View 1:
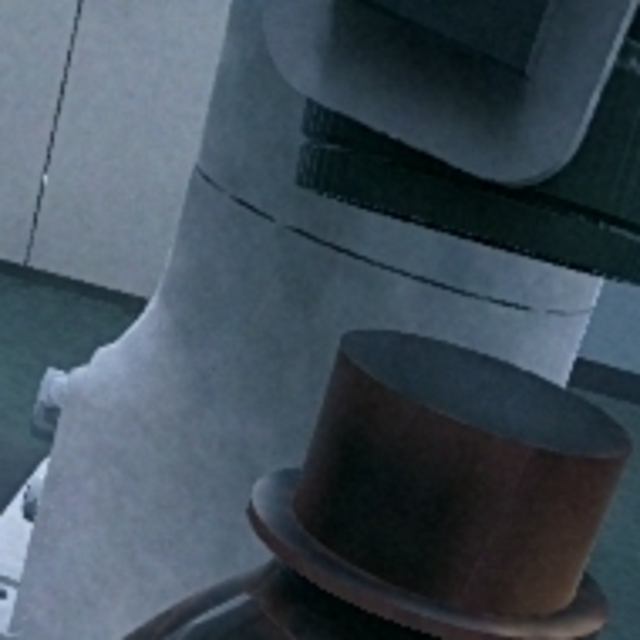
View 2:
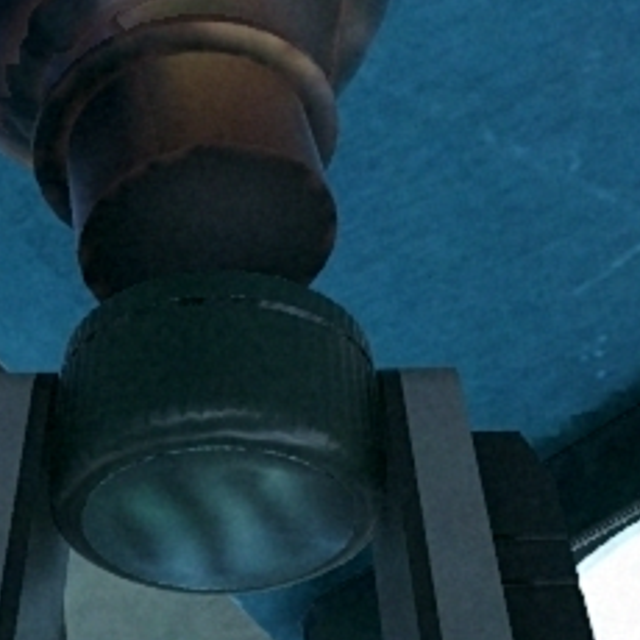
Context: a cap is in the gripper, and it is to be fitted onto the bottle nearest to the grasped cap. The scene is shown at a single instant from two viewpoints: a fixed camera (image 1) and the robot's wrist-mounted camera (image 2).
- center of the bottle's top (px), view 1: [489, 390]
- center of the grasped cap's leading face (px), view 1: [470, 237]
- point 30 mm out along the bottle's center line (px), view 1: [625, 2]
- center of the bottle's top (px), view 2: [209, 243]
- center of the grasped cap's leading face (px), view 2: [218, 365]
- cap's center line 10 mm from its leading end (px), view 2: [218, 462]
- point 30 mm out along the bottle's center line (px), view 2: [269, 507]
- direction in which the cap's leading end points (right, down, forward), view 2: [-0.01, -0.67, 0.74]
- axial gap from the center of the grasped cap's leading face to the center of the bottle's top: 10.4 mm
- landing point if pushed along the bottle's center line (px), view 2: [201, 284]
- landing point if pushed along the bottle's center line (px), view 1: [428, 363]

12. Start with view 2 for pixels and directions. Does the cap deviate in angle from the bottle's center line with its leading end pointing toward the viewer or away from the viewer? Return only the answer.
toward

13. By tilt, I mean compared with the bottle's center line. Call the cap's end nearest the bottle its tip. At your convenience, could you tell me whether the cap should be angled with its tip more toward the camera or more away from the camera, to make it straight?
Away

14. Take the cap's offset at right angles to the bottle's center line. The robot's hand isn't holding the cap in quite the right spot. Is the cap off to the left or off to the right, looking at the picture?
It's off to the left.

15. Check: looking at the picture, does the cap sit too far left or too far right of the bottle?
Too far left

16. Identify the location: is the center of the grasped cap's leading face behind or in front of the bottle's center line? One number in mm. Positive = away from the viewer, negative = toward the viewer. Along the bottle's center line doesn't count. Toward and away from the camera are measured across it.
5.3

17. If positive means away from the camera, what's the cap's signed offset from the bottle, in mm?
+5.3 mm

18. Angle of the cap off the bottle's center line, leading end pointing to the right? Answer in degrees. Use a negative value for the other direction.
9.7

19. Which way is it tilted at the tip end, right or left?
right

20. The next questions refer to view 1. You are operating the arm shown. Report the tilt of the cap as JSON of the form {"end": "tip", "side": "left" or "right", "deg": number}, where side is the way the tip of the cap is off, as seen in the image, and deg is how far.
{"end": "tip", "side": "right", "deg": 4.6}

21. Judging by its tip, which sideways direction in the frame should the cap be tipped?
Left
